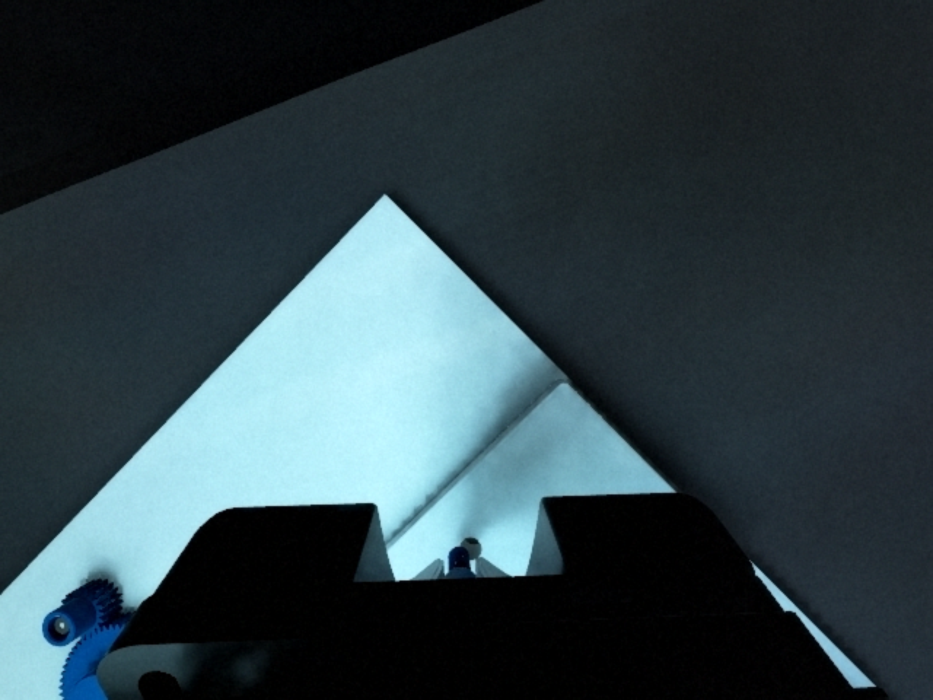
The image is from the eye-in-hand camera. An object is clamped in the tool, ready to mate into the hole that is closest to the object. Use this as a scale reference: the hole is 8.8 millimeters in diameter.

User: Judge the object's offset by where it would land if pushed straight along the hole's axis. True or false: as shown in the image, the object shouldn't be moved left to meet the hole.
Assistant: True

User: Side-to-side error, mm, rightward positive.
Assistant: -4.0 mm

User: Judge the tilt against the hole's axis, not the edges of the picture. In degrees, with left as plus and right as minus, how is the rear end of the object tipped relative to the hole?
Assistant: -7.5°
